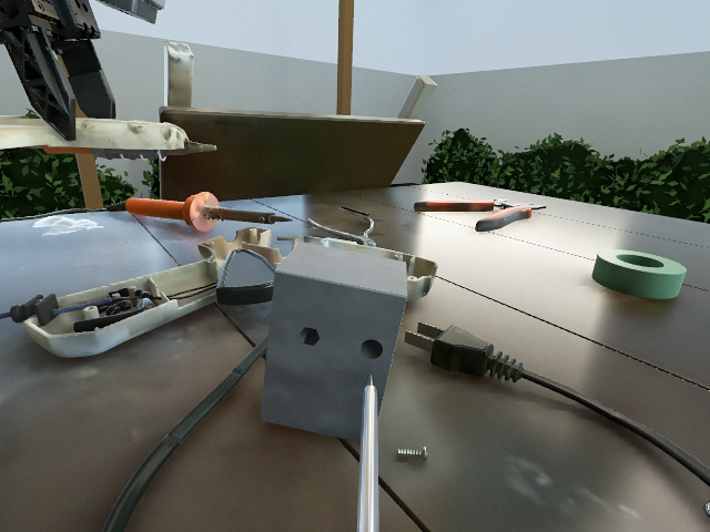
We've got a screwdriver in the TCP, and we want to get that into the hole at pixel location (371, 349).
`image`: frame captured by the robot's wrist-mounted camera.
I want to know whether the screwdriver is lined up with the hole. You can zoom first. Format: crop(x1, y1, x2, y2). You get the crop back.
crop(300, 320, 430, 450)
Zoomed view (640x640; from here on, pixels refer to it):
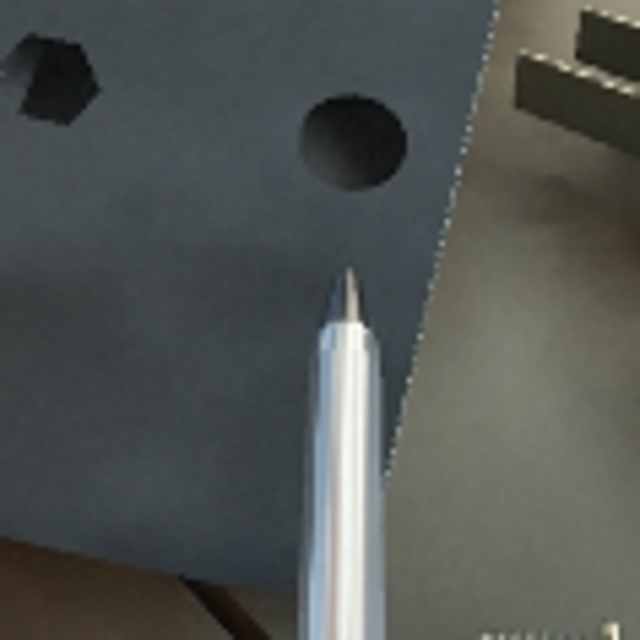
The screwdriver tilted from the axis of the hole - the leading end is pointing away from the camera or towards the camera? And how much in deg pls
Towards, 1°
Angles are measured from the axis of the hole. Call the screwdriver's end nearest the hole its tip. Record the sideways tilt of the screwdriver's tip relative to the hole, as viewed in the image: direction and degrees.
Left, 4°
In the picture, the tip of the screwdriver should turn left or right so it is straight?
right
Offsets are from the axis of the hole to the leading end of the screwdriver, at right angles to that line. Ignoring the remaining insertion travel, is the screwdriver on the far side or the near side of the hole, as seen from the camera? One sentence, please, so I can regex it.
It is on the far side.
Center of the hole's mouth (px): (352, 143)
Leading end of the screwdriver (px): (346, 275)
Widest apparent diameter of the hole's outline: 110 px
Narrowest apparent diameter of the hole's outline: 95 px
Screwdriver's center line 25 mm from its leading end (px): (343, 578)
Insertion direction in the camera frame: [0.11, -0.34, 0.94]
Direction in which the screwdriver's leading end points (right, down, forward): [0.04, -0.36, 0.93]
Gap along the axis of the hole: 3 mm
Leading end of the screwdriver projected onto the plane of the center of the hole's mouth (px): (349, 251)
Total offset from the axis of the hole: 8 mm
